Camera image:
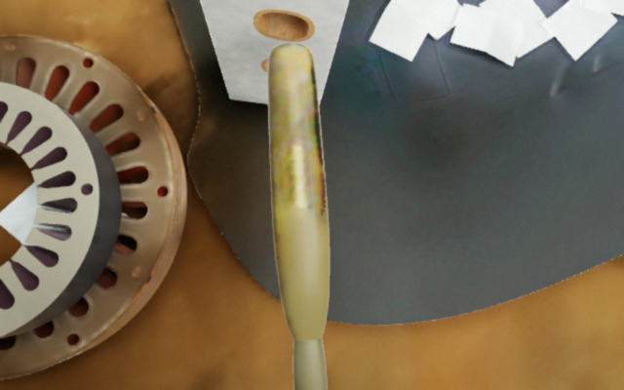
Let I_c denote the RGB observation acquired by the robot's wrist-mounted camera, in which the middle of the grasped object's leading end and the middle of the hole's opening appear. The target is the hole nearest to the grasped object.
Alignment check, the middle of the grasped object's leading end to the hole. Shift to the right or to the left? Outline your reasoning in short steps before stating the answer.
Leading end at (290, 49), hole at (283, 26)
Gap along the axis ≈ 8.9 mm
Pushed straight in, it lands at (293, 18)
Its miss has a component of 8.8 px to the right
Scale that way ≈ 3.74 px/mm
Offset = 8.8 / 3.74 = 2.4 mm
So: Left
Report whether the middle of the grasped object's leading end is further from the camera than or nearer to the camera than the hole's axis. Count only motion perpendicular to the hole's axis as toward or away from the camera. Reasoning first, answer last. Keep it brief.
Leading end at (290, 49), hole at (283, 26)
Gap along the axis ≈ 8.9 mm
Pushed straight in, it lands at (293, 18)
Its miss has a component of 9.4 px nearer to the camera
Scale that way ≈ 2.12 px/mm
Offset = 9.4 / 2.12 = 4.4 mm
So: Nearer
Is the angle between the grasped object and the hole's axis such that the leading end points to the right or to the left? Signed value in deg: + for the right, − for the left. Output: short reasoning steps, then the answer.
Leading end at (290, 49)
50 mm back along its center line: (301, 242)
If it were straight, that would be at (267, 241)
The difference has a component of 33.6 px to the right
At about 4.13 px/mm, that's 33.6 / 4.13 = 8.1 mm
Its tail end leans asin(8.1 / 50) = 9° that way, so its leading end points to the left
So: -9
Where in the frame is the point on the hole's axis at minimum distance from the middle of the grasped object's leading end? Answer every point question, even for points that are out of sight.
(280, 56)
